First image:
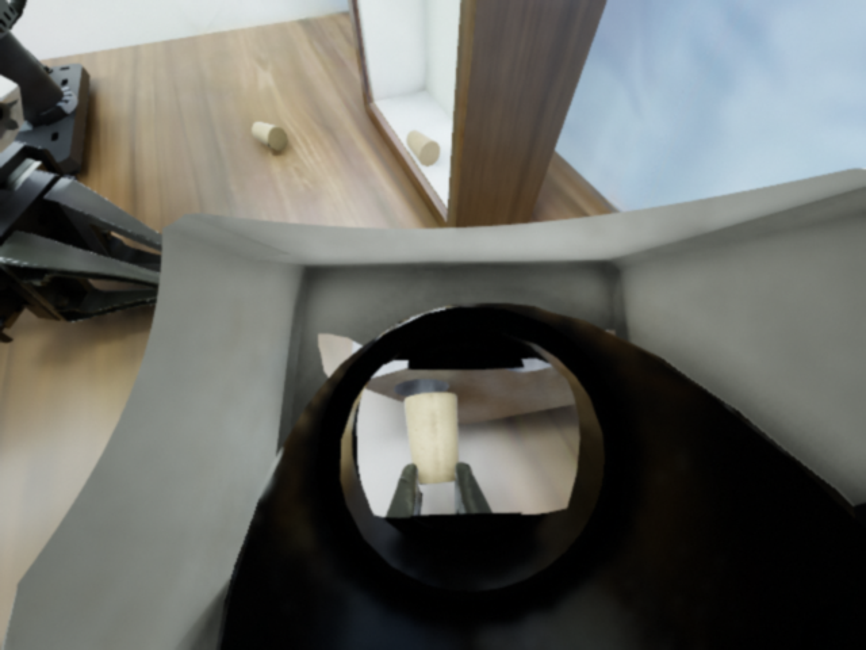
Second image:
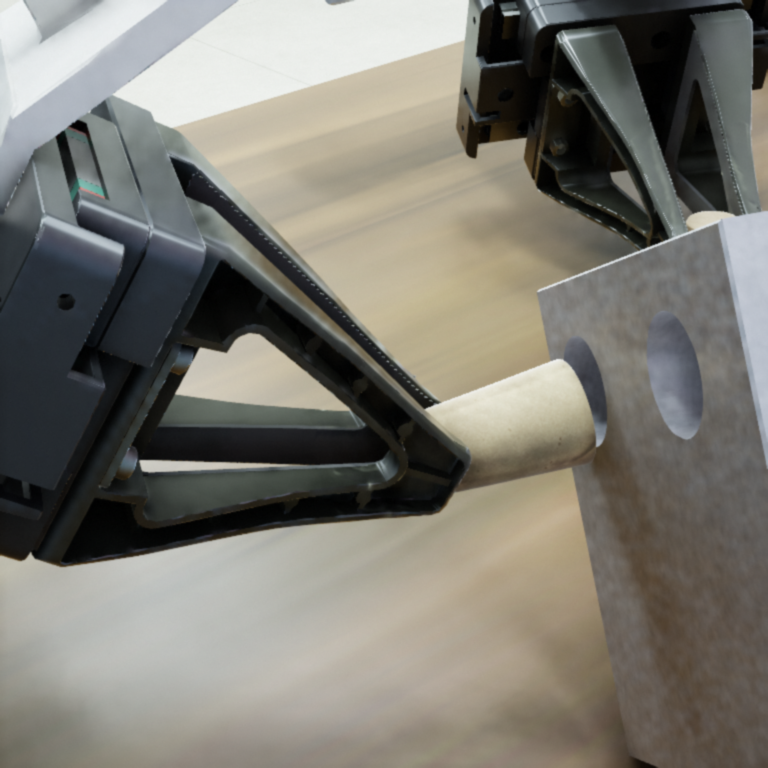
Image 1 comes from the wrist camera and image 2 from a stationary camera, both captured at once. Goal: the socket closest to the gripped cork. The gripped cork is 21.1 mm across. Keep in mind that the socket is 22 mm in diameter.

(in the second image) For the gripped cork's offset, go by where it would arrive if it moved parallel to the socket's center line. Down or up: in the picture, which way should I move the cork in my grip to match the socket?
up

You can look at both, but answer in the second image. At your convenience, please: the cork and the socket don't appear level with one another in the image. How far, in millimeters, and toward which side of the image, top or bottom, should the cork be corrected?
Toward the top, 3 mm

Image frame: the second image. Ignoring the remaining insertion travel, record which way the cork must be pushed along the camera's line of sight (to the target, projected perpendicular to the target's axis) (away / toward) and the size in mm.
Away, 2 mm

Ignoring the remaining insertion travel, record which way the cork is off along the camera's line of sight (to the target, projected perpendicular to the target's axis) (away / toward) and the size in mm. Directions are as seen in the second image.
Toward, 2 mm

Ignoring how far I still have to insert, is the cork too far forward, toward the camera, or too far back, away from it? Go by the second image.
It's too far forward.

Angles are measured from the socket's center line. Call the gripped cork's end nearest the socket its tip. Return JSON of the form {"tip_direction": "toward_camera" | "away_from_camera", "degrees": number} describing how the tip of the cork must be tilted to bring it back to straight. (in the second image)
{"tip_direction": "away_from_camera", "degrees": 2}

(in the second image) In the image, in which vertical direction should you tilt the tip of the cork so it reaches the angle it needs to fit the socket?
Down
